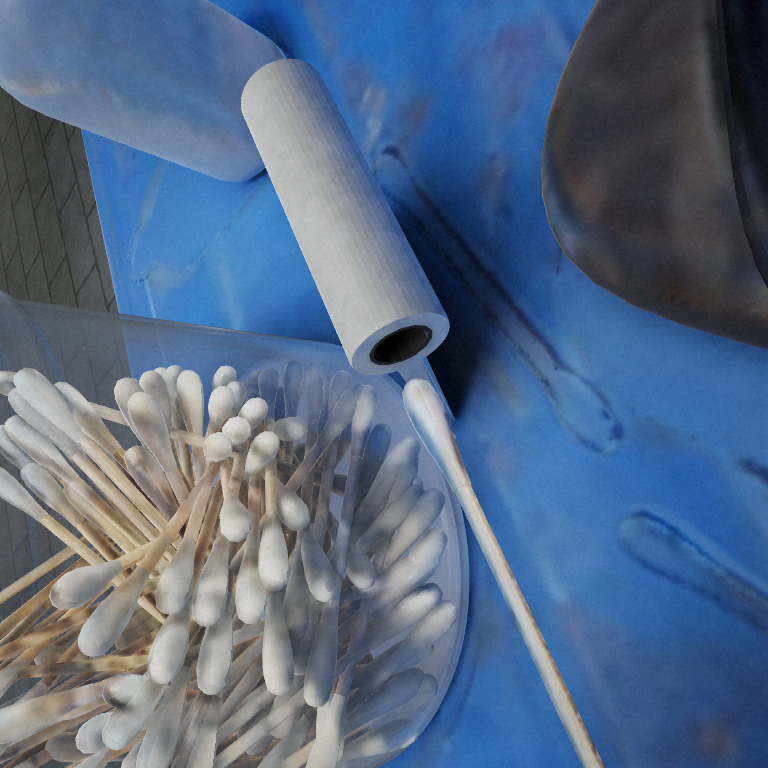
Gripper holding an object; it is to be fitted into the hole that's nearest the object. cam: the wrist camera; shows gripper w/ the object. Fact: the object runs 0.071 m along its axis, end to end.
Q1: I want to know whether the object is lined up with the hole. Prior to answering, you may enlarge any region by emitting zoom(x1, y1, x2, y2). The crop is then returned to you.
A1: zoom(270, 240, 620, 590)
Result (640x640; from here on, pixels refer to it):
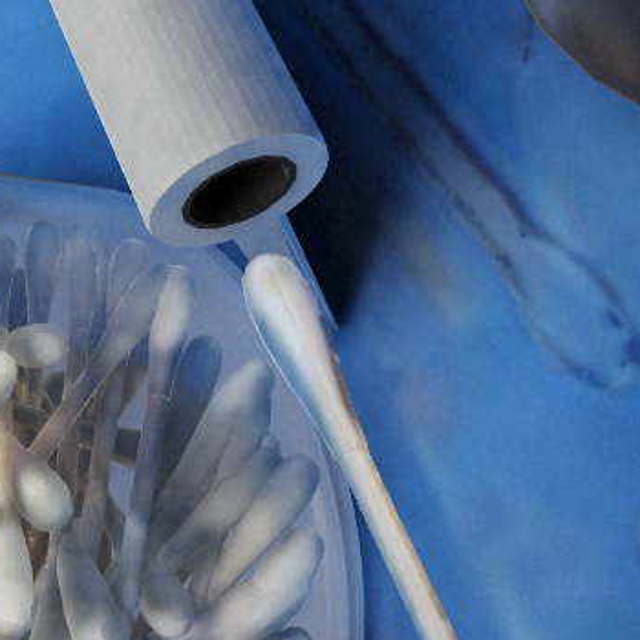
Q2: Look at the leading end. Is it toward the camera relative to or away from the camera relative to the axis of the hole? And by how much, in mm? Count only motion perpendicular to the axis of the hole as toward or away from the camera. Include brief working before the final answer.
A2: Leading end at (260, 258), hole at (239, 193)
Gap along the axis ≈ 3.0 mm
Pushed straight in, it lands at (243, 223)
Its miss has a component of 29.0 px away from the camera
Scale that way ≈ 6.33 px/mm
Offset = 29.0 / 6.33 = 4.6 mm
Answer: away, 4.6 mm
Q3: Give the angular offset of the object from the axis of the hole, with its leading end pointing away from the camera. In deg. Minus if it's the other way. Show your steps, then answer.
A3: Leading end at (260, 258)
20 mm back along its center line: (386, 527)
If it were straight, that would be at (386, 527)
The difference has a component of 0.2 px toward the camera
At about 2.55 px/mm, that's 0.2 / 2.55 = 0.1 mm
Its rear end leans asin(0.1 / 20) = 0° that way
Answer: 0
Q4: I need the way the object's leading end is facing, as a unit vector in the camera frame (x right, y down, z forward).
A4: [-0.37, -0.83, 0.41]
